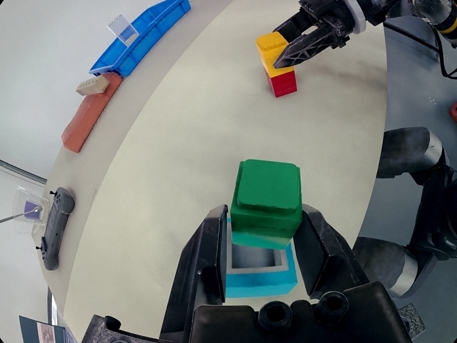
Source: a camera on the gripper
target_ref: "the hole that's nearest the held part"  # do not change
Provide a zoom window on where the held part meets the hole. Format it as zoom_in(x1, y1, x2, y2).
zoom_in(180, 130, 350, 300)
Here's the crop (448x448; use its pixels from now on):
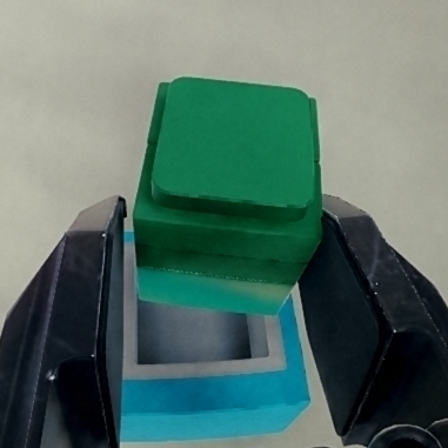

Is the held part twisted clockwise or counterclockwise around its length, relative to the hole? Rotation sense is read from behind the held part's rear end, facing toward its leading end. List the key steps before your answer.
Across its leading end, its midline runs from (150, 239) to (280, 254)
Matched to the hole, that would run from (149, 250) to (280, 243)
So it's rolled about 11° clockwise
Final answer: Clockwise

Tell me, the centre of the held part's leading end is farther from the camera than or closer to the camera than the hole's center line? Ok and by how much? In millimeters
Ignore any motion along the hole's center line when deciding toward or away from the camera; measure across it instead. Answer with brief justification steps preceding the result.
Leading end at (215, 247), hole at (198, 303)
Gap along the axis ≈ 33.4 mm
Pushed straight in, it lands at (205, 309)
Its miss has a component of 4.6 px closer to the camera
Scale that way ≈ 2.99 px/mm
Offset = 4.6 / 2.99 = 1.5 mm
Final answer: Closer, 1.5 mm

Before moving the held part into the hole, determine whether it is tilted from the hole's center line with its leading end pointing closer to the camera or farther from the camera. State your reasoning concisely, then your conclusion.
If it were straight, the held part would be seen about 33° from end-on
It's seen about 27° from end-on
Its rear end leans 33 - 27 = 6° closer to the camera, so its leading end points farther from the camera
Final answer: Farther

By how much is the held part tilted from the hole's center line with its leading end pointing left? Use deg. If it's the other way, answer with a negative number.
1

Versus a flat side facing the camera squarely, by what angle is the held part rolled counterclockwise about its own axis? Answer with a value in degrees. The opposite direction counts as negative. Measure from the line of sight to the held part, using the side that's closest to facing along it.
5

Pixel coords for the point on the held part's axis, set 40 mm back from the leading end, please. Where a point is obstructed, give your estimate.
(235, 146)

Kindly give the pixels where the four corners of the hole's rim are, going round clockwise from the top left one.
(134, 253), (252, 247), (270, 357), (134, 364)

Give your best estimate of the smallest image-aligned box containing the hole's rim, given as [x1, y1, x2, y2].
[134, 247, 270, 364]

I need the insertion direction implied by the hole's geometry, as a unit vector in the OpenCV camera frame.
[0.05, 0.75, 0.66]

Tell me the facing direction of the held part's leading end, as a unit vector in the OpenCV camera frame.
[0.05, 0.66, 0.75]
